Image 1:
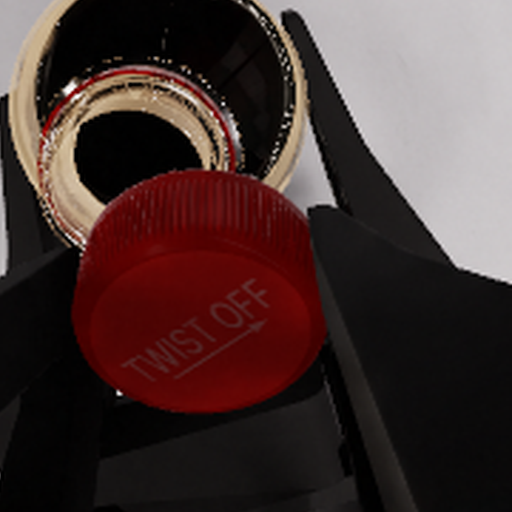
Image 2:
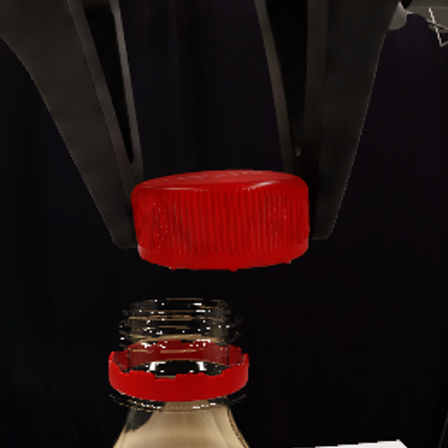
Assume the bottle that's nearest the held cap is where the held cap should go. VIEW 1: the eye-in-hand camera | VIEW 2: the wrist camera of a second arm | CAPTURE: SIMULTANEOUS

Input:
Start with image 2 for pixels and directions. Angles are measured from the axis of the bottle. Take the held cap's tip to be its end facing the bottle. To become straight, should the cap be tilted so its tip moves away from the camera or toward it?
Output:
It should be tilted so its tip moves toward the camera.
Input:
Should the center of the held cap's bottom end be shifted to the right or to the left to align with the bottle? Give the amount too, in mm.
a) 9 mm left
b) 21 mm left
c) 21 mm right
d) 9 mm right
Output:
a
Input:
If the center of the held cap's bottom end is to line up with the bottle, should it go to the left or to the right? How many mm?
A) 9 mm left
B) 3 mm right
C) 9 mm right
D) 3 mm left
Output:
A
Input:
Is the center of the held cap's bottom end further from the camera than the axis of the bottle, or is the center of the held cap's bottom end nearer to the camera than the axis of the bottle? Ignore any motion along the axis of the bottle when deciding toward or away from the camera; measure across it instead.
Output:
nearer
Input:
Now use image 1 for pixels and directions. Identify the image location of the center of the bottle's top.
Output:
(128, 188)
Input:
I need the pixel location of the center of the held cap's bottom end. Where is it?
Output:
(203, 264)
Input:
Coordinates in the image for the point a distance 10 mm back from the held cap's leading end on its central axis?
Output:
(201, 320)
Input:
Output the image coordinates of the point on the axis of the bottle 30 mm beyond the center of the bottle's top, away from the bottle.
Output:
(94, 270)
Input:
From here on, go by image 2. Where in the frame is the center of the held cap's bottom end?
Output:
(223, 244)
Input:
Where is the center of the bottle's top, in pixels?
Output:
(177, 303)
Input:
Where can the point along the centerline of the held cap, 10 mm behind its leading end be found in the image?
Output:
(219, 189)
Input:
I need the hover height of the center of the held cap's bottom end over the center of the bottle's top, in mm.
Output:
12
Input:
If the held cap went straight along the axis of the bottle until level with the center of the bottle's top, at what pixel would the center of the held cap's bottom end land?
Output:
(223, 308)
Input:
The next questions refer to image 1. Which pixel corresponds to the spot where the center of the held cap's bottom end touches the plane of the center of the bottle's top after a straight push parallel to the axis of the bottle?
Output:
(205, 233)
